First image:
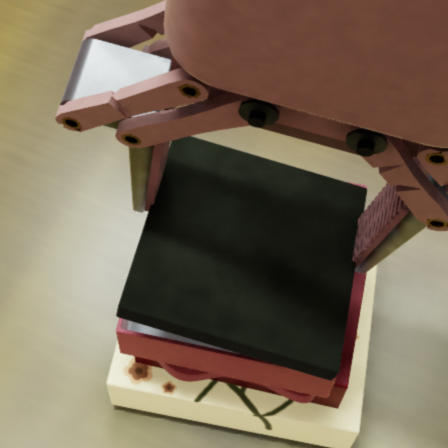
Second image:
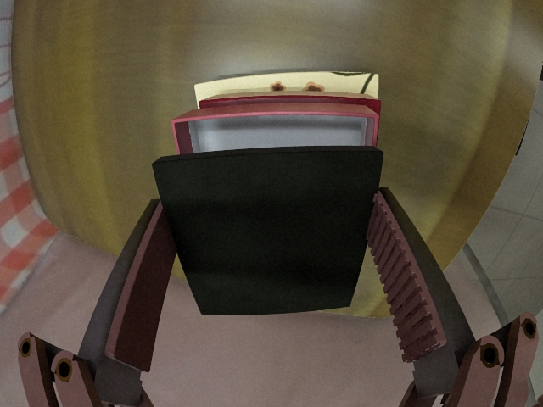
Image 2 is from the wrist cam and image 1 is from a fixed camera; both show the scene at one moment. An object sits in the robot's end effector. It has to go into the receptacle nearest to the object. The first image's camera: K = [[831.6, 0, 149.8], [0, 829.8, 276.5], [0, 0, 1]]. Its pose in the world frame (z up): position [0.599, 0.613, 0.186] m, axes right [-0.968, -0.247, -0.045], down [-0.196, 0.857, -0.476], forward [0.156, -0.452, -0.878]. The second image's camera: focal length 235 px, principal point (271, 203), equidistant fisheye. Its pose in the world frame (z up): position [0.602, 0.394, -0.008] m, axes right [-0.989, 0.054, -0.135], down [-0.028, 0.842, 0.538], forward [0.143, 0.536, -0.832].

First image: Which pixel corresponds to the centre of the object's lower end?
(246, 254)

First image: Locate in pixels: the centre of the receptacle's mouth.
(246, 255)

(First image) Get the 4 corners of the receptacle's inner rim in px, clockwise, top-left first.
(171, 153), (363, 187), (333, 374), (119, 328)

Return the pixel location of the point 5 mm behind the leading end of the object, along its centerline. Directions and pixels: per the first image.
(249, 247)

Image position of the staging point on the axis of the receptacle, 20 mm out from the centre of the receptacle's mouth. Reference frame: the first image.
(249, 227)

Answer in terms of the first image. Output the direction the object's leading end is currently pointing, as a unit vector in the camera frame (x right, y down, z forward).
[-0.14, 0.49, 0.86]

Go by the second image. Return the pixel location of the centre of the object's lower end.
(272, 243)

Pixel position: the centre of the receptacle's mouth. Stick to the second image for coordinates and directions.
(273, 208)

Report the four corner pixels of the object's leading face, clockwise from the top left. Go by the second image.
(159, 156), (375, 145), (346, 295), (203, 303)

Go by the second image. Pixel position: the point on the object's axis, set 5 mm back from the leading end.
(272, 251)

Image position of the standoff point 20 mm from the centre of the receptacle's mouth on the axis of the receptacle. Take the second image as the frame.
(266, 238)

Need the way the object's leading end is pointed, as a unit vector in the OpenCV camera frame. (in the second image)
[-0.03, -0.48, 0.88]

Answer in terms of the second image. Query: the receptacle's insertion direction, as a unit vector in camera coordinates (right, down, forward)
[0.14, -0.54, 0.83]

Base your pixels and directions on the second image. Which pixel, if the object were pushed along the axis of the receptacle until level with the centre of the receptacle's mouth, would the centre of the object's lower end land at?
(276, 222)

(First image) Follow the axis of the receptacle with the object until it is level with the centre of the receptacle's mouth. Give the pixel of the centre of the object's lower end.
(244, 272)

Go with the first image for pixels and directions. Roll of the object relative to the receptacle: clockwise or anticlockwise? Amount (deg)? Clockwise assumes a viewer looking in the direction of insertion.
Clockwise, 0.5°

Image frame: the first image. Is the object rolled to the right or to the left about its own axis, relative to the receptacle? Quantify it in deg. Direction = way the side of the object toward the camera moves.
Left, 0.5°

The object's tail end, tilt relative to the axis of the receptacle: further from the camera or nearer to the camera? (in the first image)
Further

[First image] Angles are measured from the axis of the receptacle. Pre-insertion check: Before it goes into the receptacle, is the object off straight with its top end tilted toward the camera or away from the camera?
Its top end is tilted 2.8° away from the camera.

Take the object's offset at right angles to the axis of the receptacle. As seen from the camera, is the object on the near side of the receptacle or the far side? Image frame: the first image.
near

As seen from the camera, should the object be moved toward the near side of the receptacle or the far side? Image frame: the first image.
far

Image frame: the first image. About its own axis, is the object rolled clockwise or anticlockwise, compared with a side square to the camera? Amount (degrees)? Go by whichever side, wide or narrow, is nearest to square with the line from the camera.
Anticlockwise, 9.3°

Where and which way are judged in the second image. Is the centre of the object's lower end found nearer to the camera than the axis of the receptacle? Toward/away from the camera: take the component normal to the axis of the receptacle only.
No

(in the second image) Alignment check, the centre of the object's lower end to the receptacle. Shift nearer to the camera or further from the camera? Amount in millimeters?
Nearer, 7 mm
